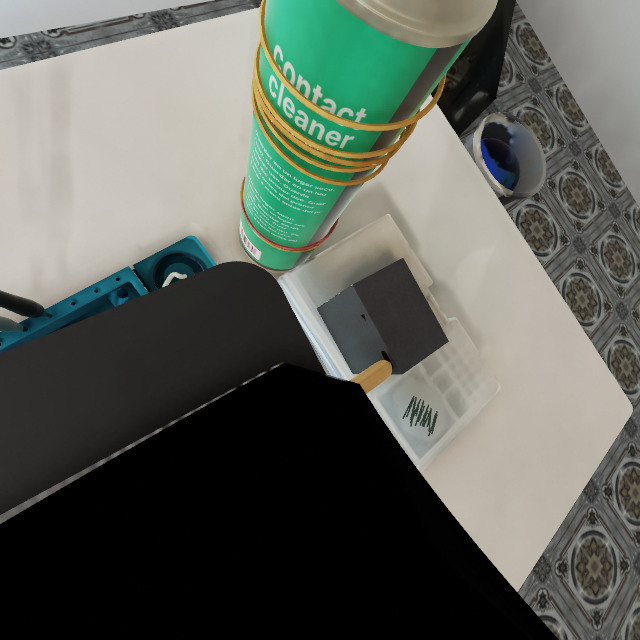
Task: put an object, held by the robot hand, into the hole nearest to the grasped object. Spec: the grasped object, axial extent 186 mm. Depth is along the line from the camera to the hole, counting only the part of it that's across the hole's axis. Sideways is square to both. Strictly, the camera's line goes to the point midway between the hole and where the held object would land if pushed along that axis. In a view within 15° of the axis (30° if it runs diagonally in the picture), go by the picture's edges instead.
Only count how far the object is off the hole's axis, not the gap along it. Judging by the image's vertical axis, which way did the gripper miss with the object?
Down

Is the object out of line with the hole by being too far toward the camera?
Yes

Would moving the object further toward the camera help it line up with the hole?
No

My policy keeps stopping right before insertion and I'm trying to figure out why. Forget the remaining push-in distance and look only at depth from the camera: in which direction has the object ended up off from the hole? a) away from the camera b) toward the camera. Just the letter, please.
b

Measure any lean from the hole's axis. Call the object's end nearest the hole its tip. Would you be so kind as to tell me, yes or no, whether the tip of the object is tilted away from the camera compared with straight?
Yes

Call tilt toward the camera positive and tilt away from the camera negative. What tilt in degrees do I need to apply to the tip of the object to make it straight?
+8°

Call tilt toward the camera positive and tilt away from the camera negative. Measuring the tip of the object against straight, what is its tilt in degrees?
-8°
